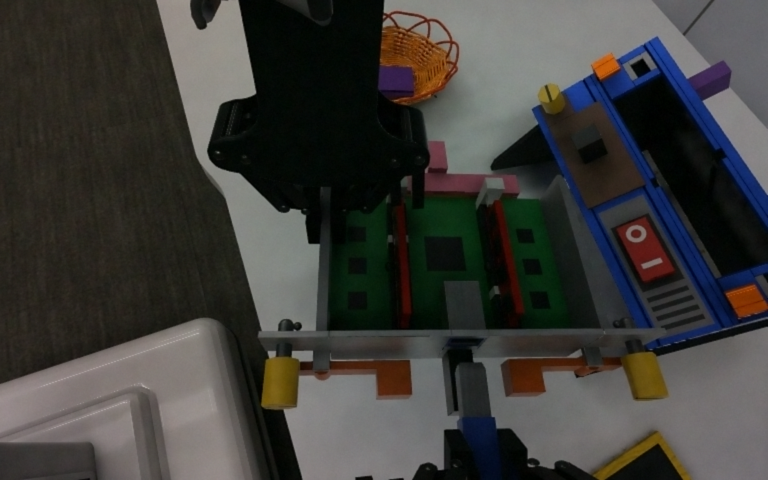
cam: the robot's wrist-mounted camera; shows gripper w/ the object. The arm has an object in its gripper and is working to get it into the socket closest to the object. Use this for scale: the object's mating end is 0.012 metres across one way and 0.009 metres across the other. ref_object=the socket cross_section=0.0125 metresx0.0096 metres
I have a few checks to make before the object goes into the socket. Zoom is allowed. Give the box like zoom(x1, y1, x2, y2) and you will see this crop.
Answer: zoom(380, 330, 530, 480)
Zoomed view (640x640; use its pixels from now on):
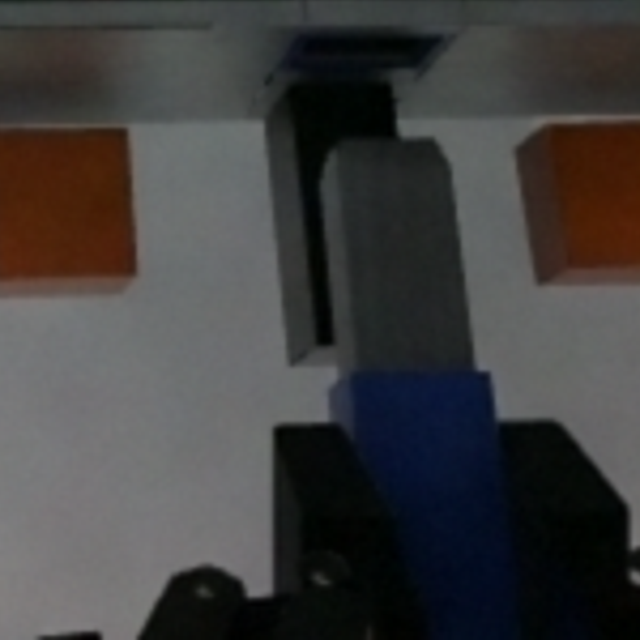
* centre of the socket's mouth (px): [364, 53]
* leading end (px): [381, 145]
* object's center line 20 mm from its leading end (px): [403, 346]
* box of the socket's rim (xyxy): [294, 38, 437, 67]
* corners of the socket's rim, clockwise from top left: [315, 39], [437, 38], [412, 66], [294, 67]
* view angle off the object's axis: 78°
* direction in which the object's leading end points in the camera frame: [-0.02, -0.88, 0.48]
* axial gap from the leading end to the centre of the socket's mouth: 9.4 mm
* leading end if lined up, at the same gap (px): [375, 141]
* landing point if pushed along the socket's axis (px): [370, 57]
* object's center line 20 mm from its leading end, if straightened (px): [406, 345]
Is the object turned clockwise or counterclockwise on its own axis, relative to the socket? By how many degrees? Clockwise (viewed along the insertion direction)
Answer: 2° counterclockwise
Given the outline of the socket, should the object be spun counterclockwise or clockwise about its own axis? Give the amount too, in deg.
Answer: 2° clockwise
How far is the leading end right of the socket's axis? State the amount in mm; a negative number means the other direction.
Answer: +0.5
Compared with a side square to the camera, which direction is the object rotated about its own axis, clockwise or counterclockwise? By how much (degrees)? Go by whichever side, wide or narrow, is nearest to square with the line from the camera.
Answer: 14° clockwise
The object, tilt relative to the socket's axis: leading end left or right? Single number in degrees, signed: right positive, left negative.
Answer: +1
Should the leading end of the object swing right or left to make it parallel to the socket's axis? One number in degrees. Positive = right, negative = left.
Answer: -1
